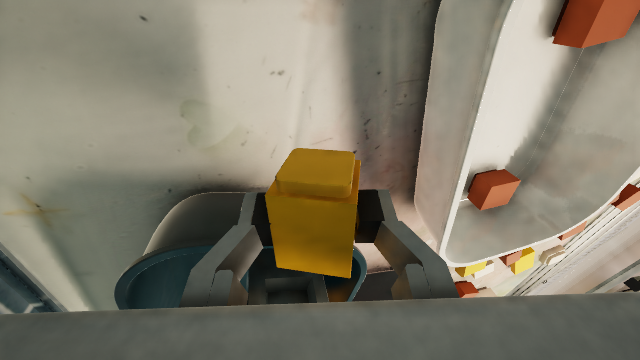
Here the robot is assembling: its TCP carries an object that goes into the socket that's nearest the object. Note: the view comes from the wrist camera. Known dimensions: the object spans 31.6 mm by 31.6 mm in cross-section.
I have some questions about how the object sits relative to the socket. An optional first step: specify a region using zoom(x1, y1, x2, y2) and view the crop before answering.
zoom(190, 70, 480, 360)
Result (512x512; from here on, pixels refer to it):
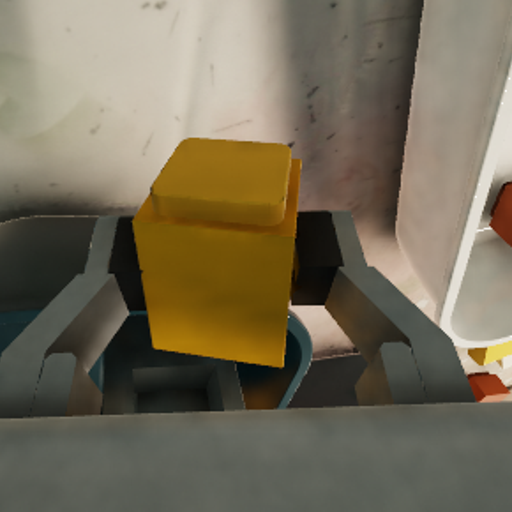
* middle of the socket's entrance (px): (180,407)
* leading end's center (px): (228,308)
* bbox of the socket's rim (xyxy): [133, 364, 232, 462]
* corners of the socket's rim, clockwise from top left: (133,368), (215,364), (232,450), (135,462)
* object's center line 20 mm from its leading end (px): (227,250)
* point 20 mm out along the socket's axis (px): (190,377)
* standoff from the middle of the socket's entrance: 64.3 mm
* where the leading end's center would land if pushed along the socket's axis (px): (185,425)
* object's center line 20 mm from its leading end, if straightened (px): (247,254)
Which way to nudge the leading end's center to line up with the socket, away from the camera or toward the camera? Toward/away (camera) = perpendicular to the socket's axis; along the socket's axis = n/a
away
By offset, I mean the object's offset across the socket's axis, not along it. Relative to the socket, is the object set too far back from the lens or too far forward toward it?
Too far forward toward the lens, 5.4 mm.
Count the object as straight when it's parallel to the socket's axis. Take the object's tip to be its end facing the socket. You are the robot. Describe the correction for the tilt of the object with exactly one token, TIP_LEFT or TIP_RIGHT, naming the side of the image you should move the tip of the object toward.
TIP_LEFT
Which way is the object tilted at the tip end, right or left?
Right
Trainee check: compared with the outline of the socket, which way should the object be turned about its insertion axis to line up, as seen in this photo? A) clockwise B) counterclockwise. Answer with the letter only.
B
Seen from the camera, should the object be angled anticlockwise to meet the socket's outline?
Yes
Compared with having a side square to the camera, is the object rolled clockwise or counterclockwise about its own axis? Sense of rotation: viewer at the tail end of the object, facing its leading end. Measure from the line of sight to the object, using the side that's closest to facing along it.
clockwise
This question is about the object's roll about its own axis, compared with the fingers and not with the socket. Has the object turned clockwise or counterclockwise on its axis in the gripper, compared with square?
clockwise
